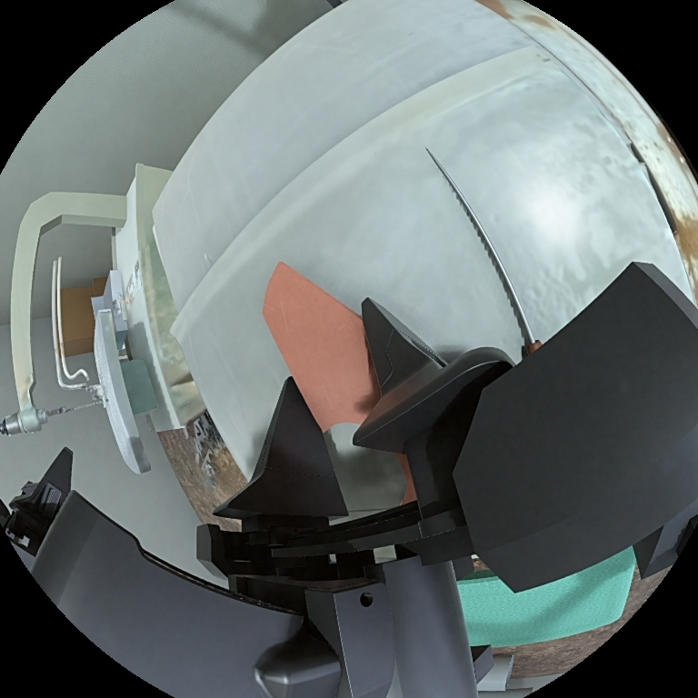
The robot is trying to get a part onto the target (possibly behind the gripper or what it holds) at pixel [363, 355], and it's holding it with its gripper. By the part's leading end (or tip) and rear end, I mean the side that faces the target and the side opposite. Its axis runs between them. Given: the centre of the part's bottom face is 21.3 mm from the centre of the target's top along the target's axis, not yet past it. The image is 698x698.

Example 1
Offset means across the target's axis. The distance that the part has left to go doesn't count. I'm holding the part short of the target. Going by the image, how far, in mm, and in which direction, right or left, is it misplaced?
19.5 mm, right
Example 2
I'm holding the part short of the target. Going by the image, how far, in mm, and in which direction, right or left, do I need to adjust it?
19.5 mm, left
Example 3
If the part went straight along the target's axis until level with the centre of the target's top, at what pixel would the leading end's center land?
x=396, y=414
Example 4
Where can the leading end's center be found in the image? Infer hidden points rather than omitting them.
x=382, y=435
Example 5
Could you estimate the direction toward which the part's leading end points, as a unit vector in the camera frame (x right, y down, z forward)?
[0.46, -0.25, 0.85]
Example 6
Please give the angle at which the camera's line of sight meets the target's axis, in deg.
29 deg
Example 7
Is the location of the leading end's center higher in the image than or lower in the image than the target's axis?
lower
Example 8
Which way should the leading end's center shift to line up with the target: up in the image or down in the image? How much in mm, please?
up, 29.8 mm
